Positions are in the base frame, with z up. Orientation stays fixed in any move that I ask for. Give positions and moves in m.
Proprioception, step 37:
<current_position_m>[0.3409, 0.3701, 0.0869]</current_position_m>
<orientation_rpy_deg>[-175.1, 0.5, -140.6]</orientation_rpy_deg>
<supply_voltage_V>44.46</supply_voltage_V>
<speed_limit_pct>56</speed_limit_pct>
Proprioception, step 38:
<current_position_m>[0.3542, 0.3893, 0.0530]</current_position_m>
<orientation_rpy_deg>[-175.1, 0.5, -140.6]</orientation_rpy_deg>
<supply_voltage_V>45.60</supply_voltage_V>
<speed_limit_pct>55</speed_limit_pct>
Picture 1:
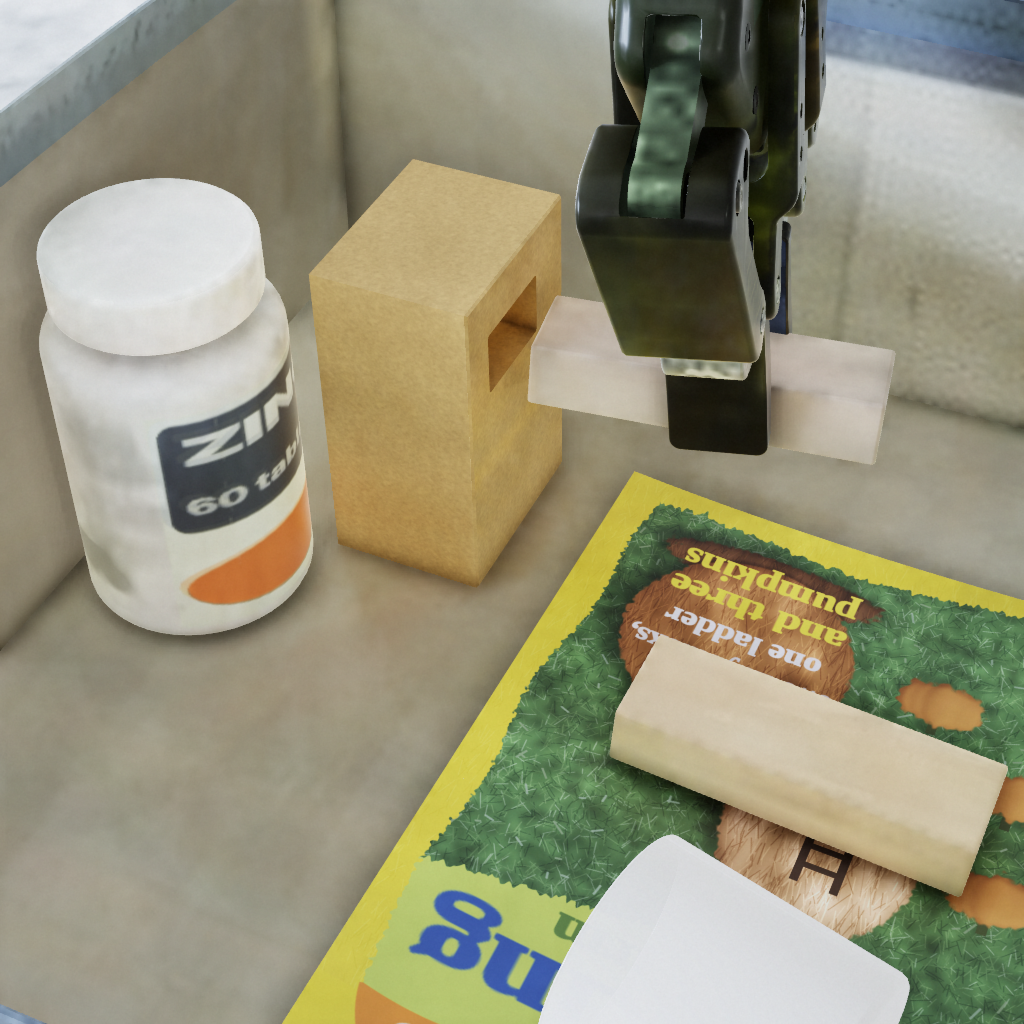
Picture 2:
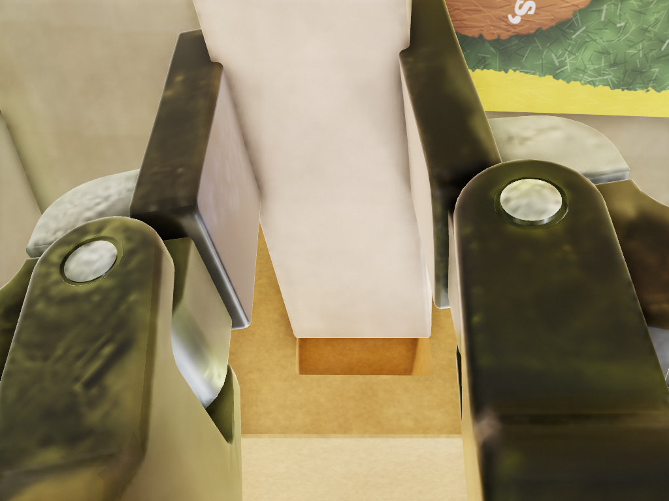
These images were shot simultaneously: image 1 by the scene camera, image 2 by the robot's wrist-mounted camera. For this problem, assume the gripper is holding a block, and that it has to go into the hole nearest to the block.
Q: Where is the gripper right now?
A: [0.3542, 0.3893, 0.0530]

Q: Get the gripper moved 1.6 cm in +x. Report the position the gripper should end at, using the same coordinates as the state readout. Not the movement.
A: [0.3702, 0.3893, 0.0530]
